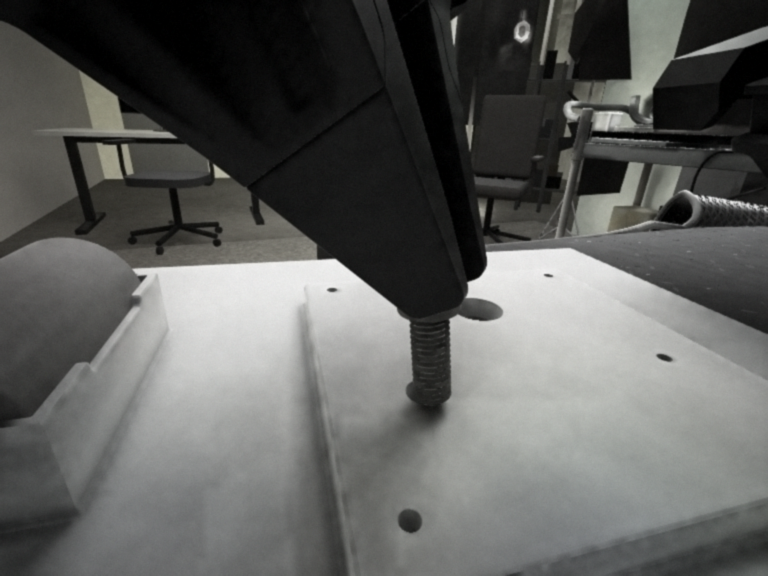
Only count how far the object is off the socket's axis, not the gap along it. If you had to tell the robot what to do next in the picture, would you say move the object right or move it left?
I'd say move it left.
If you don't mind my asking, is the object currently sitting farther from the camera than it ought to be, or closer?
closer
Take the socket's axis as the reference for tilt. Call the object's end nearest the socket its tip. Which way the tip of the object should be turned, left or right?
It should be turned to the left.
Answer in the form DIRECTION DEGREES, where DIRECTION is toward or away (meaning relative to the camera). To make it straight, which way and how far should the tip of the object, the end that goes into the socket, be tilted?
away 2
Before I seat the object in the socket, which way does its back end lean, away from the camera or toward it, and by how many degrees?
Away from the camera, by 2 degrees.
